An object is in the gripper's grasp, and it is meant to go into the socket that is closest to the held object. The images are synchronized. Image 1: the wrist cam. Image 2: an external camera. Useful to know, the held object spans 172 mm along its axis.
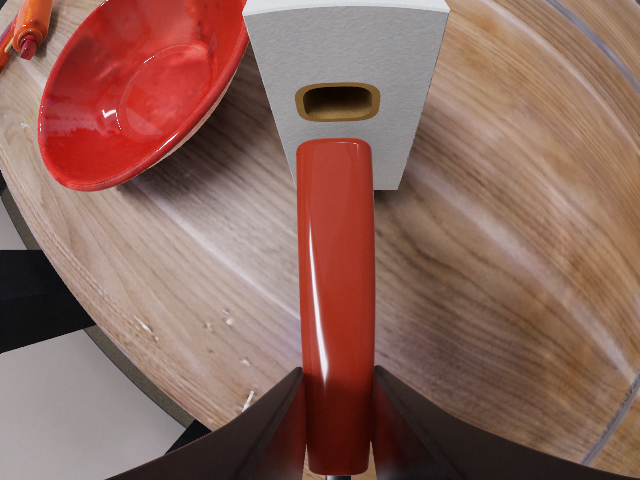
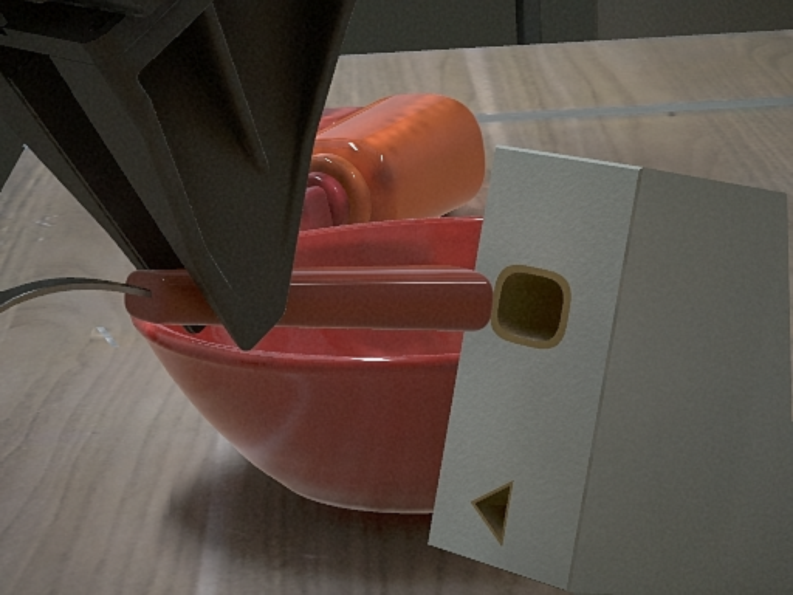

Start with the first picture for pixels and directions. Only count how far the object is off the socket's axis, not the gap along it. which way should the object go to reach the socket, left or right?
right

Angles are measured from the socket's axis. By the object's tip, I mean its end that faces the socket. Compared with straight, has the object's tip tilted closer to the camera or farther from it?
Closer to the camera.
